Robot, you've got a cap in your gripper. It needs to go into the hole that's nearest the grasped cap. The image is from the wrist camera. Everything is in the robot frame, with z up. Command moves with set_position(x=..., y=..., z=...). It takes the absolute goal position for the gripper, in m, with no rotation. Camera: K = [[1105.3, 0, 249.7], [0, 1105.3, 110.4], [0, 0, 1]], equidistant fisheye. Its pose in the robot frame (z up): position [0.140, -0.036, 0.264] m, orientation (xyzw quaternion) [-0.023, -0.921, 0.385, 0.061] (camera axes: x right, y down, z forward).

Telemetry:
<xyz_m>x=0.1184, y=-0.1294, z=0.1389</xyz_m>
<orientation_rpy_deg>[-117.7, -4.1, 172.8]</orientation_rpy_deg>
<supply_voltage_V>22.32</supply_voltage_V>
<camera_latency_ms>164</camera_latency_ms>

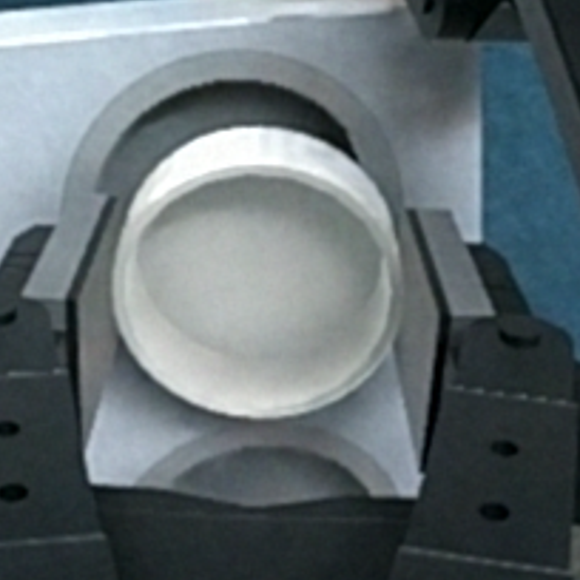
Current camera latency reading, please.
164 ms
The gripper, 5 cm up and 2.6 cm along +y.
set_position(x=0.1184, y=-0.1034, z=0.1889)
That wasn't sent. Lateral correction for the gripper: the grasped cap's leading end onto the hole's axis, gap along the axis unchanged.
set_position(x=0.1215, y=-0.1308, z=0.1413)
